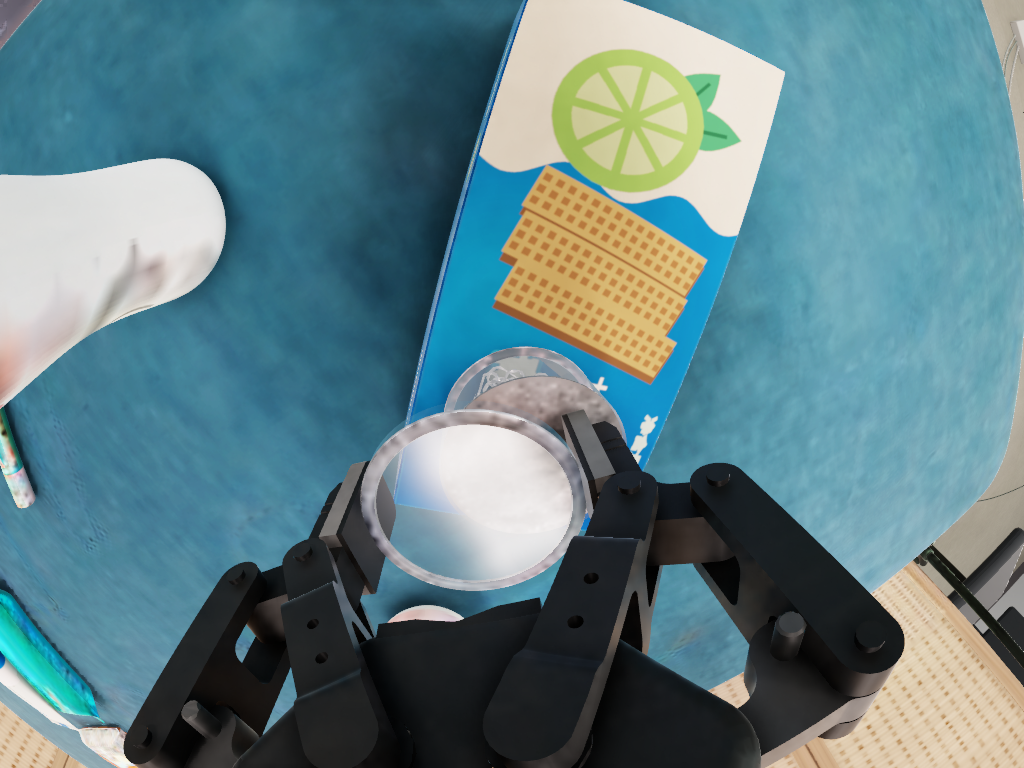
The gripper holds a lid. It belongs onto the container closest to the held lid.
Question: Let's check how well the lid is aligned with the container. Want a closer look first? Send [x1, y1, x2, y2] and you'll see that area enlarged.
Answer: [270, 228, 810, 768]
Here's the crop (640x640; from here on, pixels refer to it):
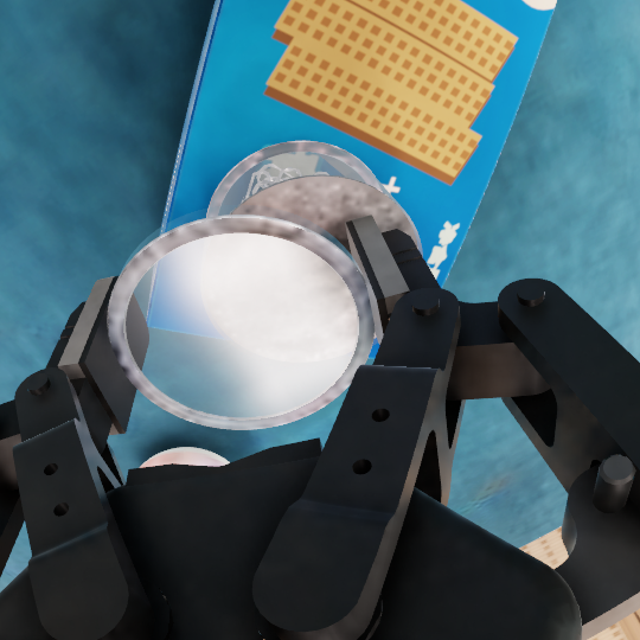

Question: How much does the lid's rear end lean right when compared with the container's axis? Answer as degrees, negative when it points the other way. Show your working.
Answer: Leading end at (241, 322)
10 mm back along its center line: (241, 349)
If it were straight, that would be at (244, 349)
The difference has a component of 2.4 px left
At about 4.57 px/mm, that's 2.4 / 4.57 = 0.5 mm
Its rear end leans asin(0.5 / 10) = 3° that way, so its leading end points right
Answer: -3

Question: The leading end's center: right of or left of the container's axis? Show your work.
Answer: Leading end at (241, 322), container at (314, 278)
Gap along the axis ≈ 15.4 mm
Pushed straight on, it lands at (237, 286)
Its miss has a component of 76.4 px left
Scale that way ≈ 3.91 px/mm
Offset = 76.4 / 3.91 = 19.5 mm
Answer: Left
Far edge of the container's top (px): (327, 361)
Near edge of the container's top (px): (296, 175)
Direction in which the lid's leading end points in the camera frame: [-0.07, -0.38, 0.92]
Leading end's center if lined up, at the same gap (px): (325, 313)
